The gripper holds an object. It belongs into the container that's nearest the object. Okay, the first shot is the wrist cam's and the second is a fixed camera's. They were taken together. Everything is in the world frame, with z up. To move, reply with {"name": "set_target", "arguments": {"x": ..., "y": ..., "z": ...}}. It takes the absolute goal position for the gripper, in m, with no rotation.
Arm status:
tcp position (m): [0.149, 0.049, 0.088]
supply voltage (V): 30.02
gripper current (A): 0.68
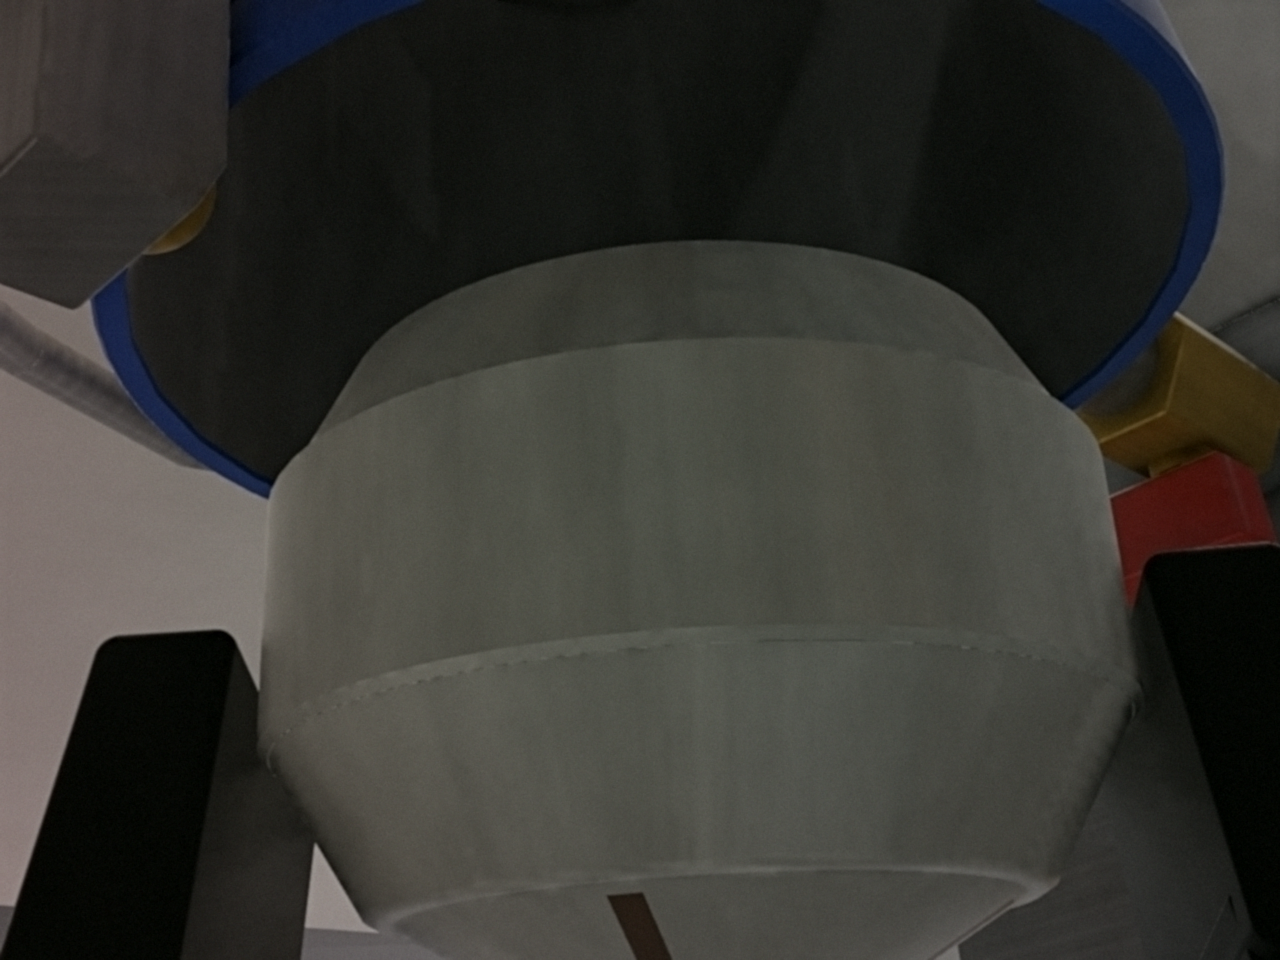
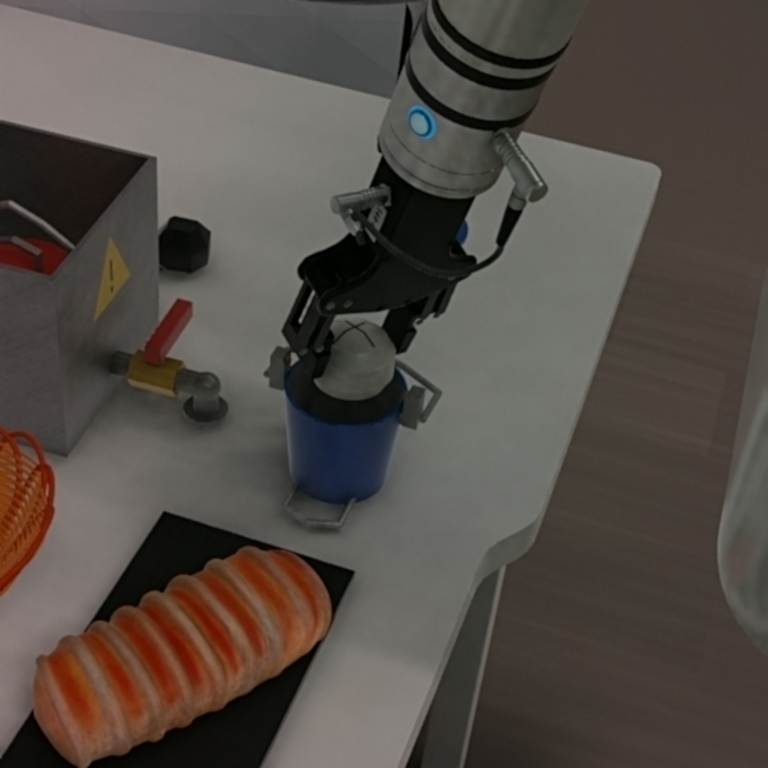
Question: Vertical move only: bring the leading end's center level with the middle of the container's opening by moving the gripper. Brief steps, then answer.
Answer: Now at [0.149, 0.049, 0.088]
Move by [0.000, 0.000, -0.006]
x: 0.149 + 0.000 = 0.149
y: 0.049 + 0.000 = 0.049
z: 0.088 - 0.006 = 0.082
Answer: {"name": "set_target", "arguments": {"x": 0.149, "y": 0.049, "z": 0.082}}
